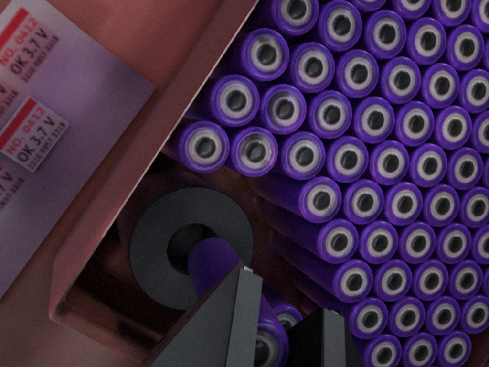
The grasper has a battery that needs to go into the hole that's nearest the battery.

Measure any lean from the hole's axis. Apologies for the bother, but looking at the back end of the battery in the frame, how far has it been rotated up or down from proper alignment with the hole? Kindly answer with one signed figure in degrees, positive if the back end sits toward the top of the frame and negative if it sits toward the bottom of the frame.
-2.5°
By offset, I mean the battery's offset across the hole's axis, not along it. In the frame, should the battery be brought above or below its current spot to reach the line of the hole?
Above
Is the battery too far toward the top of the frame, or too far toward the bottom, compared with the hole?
Too far toward the bottom
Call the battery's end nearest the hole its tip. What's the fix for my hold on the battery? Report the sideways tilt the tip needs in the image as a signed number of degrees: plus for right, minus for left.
-5.7°
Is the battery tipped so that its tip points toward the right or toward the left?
Its tip points toward the right.
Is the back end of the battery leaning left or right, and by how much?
Left, 5.7°
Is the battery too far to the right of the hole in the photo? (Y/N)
Y
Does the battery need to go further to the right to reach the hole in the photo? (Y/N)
N
